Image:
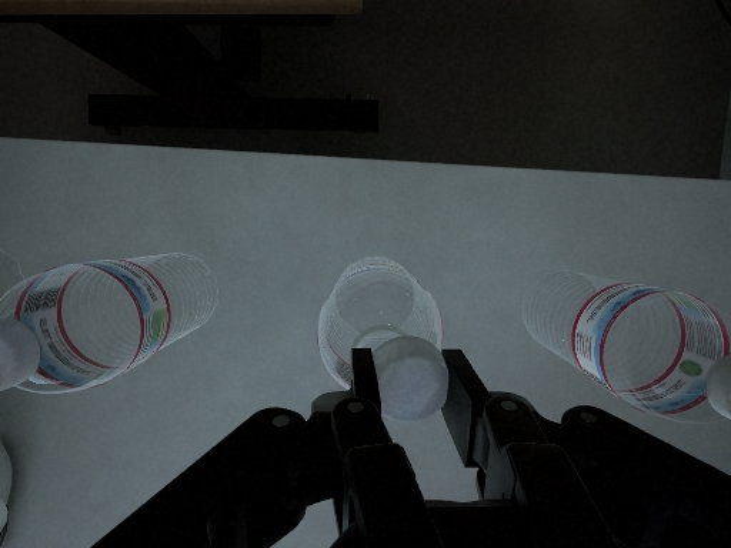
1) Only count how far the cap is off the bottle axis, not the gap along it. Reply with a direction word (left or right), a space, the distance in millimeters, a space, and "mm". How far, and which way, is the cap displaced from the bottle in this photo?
right 7.4 mm

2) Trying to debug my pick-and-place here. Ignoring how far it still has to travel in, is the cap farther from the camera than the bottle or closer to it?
Closer

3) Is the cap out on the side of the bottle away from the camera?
No

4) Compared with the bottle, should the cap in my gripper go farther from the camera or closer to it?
It should go farther from the camera.

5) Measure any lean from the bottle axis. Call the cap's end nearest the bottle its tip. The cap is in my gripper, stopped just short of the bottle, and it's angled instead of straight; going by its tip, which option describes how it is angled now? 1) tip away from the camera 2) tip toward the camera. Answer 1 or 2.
2

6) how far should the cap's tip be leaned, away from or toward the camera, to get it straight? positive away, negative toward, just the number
+12°
